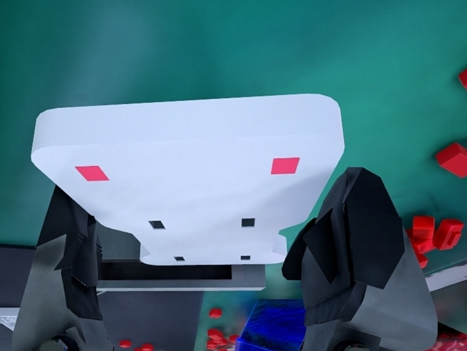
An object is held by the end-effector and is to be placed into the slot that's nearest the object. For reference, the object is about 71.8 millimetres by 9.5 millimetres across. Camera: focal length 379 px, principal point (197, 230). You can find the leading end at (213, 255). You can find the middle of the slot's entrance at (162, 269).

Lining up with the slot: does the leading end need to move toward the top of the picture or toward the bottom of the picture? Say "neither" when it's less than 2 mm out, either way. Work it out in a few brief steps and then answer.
Leading end at (213, 255), slot at (162, 269)
Gap along the axis ≈ 2.4 mm
Pushed straight in, it lands at (214, 256)
Its miss has a component of 12.5 px toward the top of the picture
Scale that way ≈ 1.89 px/mm
Offset = 12.5 / 1.89 = 6.6 mm
Answer: Down

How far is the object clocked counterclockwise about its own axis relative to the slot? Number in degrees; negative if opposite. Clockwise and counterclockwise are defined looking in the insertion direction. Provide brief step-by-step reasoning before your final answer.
Across its leading end, its midline runs from (153, 256) to (276, 254)
Matched to the slot, that would run from (153, 256) to (276, 254)
So it's rolled about 0°
Answer: 0

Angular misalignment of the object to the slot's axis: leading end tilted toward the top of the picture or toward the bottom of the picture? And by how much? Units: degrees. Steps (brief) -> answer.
Leading end at (213, 255)
50 mm back along its center line: (206, 226)
If it were straight, that would be at (209, 238)
The difference has a component of 12.1 px toward the top of the picture
At about 2.49 px/mm, that's 12.1 / 2.49 = 4.9 mm
Its tail end leans asin(4.9 / 50) = 6° that way, so its leading end points toward the bottom of the picture
Answer: 6° down
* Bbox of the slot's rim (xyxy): [93, 258, 231, 280]
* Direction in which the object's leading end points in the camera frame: [0.10, 0.29, 0.95]
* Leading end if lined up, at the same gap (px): (161, 268)
